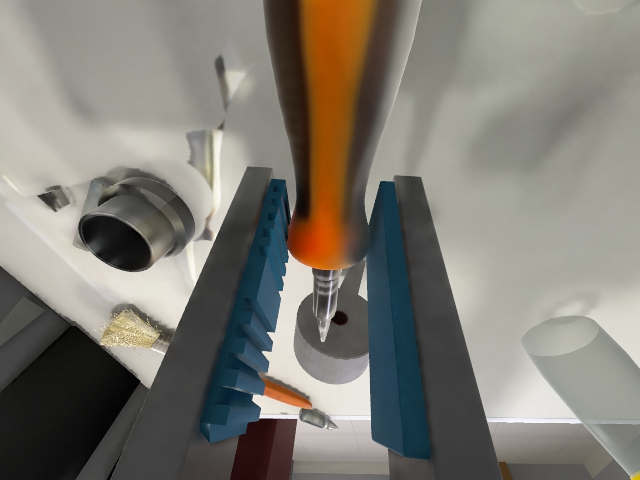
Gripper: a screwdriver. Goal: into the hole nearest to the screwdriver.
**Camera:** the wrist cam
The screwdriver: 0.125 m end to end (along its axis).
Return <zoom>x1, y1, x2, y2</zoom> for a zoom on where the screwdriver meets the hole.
<zoom>220, 260, 390, 430</zoom>
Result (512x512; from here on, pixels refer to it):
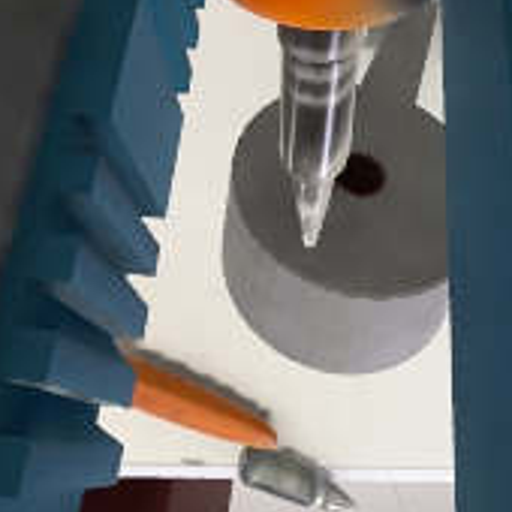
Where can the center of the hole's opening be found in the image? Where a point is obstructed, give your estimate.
(359, 174)
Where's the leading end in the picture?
(309, 241)
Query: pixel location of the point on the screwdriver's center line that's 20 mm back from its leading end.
(315, 135)
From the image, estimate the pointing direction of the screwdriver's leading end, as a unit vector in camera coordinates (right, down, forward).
[-0.02, 0.82, 0.56]
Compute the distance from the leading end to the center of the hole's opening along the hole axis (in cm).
0.56 cm
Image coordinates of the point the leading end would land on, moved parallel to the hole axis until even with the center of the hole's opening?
(303, 266)
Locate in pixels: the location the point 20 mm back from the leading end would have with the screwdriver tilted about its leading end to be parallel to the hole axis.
(334, 135)
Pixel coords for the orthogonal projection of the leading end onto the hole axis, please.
(366, 149)
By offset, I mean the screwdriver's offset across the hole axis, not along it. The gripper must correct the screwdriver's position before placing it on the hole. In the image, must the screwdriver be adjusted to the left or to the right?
To the right
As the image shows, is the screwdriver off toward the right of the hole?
No
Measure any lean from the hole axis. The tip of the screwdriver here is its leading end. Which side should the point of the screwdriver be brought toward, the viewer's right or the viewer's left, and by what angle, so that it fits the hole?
The viewer's left, 6°
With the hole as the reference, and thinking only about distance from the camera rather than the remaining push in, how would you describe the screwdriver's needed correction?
Further from the camera
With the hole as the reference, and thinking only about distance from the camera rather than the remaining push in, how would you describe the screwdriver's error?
Closer to the camera than the target
